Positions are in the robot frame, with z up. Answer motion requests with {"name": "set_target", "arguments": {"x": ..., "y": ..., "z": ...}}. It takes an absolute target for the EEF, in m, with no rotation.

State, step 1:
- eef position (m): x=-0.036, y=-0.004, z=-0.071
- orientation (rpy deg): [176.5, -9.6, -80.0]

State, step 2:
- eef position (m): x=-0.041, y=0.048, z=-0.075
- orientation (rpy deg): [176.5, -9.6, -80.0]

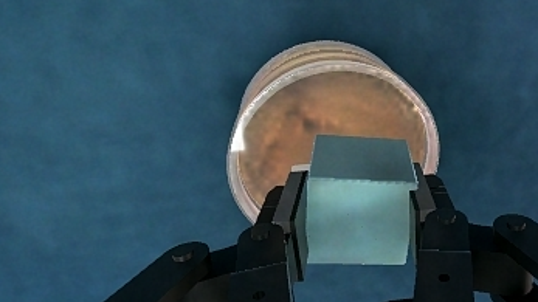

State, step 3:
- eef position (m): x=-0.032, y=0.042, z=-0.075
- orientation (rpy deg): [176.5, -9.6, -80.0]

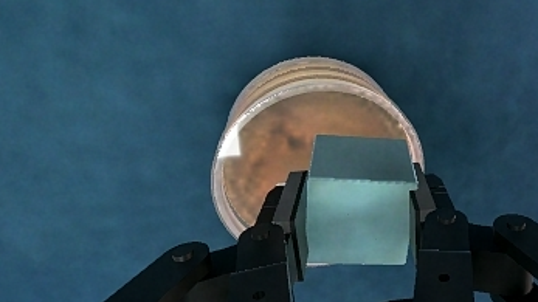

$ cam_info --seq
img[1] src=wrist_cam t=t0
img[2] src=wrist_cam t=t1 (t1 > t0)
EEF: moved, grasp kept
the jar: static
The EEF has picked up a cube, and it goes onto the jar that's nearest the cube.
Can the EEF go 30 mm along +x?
{"name": "set_target", "arguments": {"x": -0.002, "y": 0.042, "z": -0.075}}
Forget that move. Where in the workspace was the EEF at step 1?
x=-0.036, y=-0.004, z=-0.071
